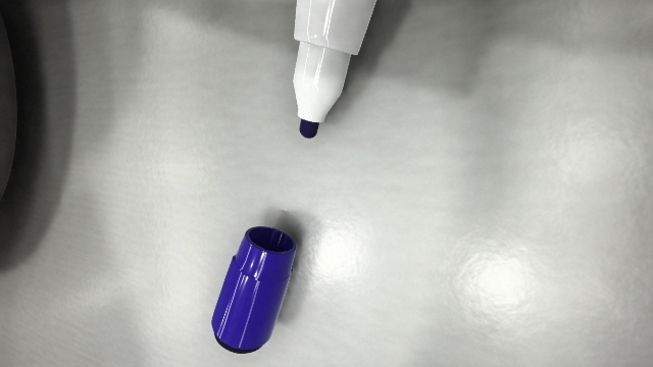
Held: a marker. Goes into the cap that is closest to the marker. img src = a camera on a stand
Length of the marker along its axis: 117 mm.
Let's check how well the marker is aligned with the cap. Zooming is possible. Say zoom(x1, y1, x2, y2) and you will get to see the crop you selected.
zoom(140, 0, 490, 350)
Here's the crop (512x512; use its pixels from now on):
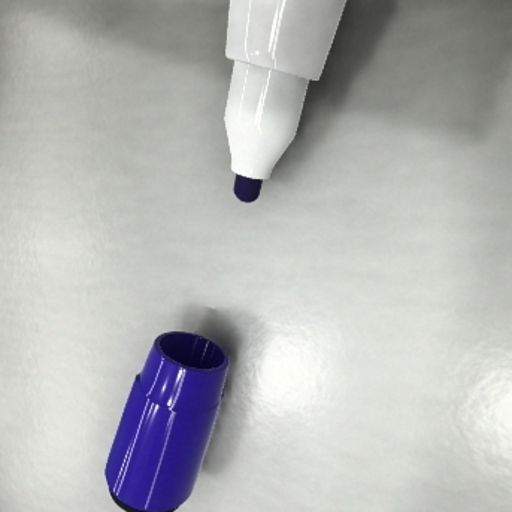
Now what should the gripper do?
Swing the marker's back end 6.0° right and 9.0° away from the camera, pivoting on its leading end. Move the marker 2 mm toward the camera. Then slide it straight in.
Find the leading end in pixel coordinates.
[244, 200]
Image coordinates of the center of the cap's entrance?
[192, 350]
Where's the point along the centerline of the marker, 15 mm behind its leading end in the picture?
[263, 113]
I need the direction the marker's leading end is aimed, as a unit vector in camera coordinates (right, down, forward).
[-0.23, 0.89, 0.41]
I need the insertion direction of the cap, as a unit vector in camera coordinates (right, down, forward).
[-0.33, 0.91, 0.25]
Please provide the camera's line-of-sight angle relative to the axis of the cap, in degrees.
63.0°
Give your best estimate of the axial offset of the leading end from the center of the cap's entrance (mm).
30 mm
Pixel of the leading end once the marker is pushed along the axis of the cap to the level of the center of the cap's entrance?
[196, 347]
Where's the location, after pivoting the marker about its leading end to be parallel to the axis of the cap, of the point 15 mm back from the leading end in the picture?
[273, 115]
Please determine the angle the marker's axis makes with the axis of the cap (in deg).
10.8°
